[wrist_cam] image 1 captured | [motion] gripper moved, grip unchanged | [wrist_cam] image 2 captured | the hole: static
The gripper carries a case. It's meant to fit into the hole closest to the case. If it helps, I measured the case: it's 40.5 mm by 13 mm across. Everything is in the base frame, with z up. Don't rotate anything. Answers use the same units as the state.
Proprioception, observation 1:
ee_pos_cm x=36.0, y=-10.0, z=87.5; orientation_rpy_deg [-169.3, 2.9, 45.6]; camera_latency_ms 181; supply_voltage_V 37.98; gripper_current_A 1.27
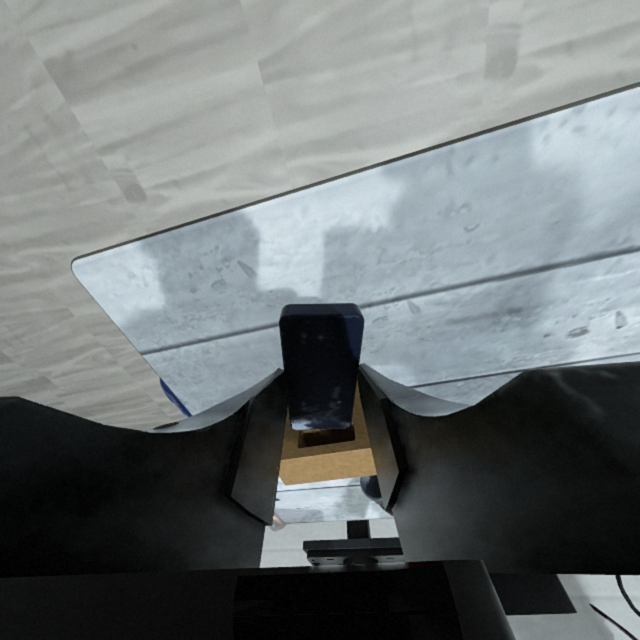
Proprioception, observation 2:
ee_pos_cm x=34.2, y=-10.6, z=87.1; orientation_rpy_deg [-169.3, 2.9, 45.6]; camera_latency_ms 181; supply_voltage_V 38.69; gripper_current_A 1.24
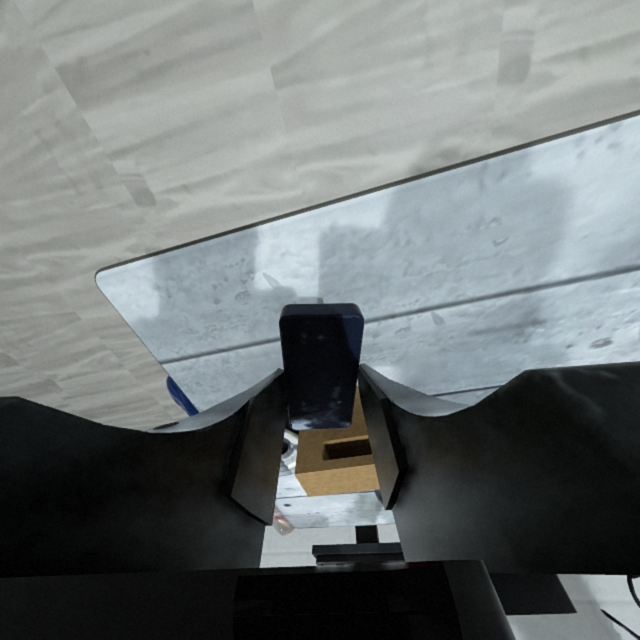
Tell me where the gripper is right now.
x=34.2, y=-10.6, z=87.1
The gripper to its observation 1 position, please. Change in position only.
x=1.8, y=0.6, z=0.4
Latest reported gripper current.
1.24 A
